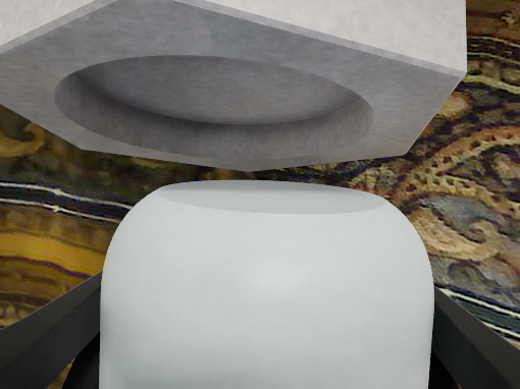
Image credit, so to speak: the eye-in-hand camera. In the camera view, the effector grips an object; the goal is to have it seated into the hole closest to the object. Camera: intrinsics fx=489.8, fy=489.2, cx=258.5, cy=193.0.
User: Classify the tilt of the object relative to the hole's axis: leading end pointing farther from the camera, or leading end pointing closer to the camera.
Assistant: closer
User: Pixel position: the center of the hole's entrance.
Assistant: [218, 123]
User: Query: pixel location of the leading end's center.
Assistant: [270, 193]
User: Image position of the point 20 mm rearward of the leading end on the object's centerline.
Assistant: [266, 285]
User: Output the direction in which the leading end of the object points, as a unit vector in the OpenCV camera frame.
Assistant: [0.04, -0.99, -0.14]
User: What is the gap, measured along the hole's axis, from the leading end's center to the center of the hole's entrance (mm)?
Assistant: 14.6
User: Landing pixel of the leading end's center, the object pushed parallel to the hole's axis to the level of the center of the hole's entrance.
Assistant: [273, 126]
